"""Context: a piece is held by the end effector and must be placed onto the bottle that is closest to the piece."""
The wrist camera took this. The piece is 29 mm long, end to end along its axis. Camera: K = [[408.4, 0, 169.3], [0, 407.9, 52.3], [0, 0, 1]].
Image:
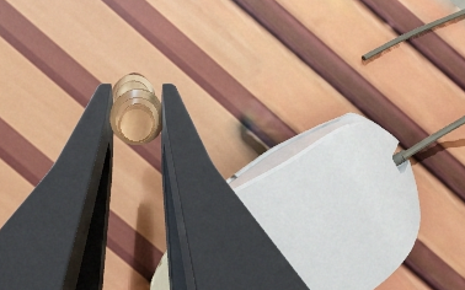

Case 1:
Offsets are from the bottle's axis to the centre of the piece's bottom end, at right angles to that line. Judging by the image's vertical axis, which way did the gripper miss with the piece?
Down
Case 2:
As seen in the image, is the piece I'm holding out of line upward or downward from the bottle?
downward
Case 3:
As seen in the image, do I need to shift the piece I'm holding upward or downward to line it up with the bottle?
upward
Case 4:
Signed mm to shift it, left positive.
1.5 mm
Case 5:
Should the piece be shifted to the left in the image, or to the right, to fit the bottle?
It should be shifted to the left.
